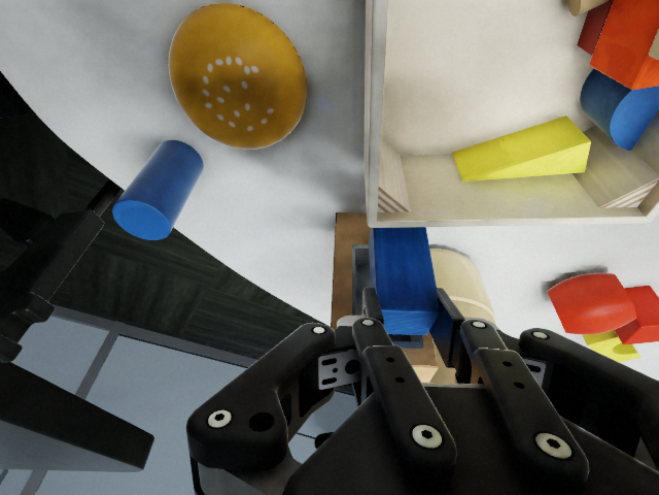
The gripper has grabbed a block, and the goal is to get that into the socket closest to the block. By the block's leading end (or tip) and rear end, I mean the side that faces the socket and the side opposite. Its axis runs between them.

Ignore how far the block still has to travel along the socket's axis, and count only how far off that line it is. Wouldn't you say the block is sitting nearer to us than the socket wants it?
No
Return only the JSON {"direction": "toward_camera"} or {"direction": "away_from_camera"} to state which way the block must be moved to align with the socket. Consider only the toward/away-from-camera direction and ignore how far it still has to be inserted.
{"direction": "toward_camera"}
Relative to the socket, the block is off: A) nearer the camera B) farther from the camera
B
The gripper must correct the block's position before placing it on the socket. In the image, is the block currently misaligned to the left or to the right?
To the right
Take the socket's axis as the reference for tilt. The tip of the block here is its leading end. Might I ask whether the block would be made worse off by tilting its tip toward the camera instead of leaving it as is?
No
